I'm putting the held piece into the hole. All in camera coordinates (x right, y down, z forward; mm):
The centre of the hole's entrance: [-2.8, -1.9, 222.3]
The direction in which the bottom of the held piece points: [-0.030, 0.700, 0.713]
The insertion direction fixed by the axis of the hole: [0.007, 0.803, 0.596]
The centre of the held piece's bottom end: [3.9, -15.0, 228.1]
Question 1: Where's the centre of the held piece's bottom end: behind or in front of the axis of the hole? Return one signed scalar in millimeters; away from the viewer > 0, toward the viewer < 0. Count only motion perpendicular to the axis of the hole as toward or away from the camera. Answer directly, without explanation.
+12.4

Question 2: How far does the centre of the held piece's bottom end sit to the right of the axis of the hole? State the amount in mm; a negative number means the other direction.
+6.7

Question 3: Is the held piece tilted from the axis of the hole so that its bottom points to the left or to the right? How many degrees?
Left, 2°

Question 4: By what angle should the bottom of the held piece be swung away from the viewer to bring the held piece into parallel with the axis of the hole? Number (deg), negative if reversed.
-9
